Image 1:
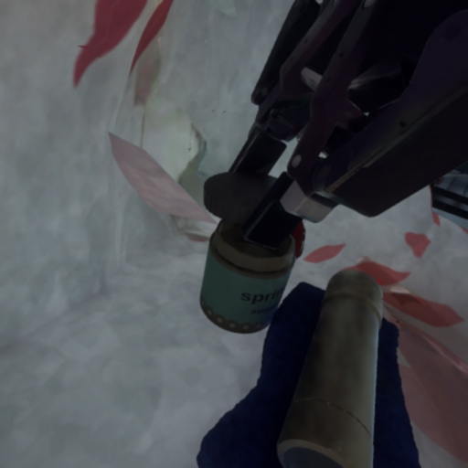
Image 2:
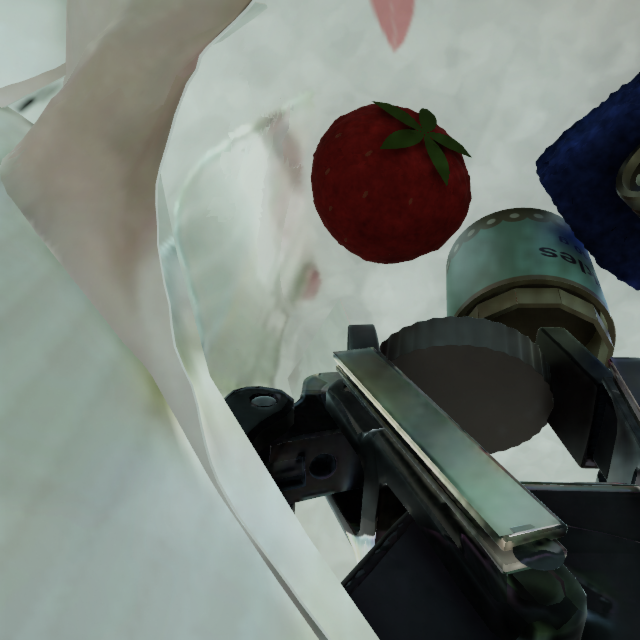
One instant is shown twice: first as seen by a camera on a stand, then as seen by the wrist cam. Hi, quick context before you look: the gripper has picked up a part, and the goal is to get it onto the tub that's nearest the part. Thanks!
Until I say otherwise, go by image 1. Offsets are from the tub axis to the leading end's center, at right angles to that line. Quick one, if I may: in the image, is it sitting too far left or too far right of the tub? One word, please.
left
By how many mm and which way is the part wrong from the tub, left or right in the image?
9.0 mm left
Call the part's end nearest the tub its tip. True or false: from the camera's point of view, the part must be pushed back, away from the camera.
False
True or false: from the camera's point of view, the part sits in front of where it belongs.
False
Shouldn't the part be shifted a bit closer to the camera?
Yes
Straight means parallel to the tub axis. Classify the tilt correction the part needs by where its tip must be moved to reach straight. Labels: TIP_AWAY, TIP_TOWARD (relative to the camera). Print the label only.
TIP_TOWARD
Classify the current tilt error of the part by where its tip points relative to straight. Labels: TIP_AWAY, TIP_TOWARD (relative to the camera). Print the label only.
TIP_AWAY
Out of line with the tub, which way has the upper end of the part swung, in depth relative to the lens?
Toward the lens
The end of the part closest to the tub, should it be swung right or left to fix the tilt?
It should be swung left.
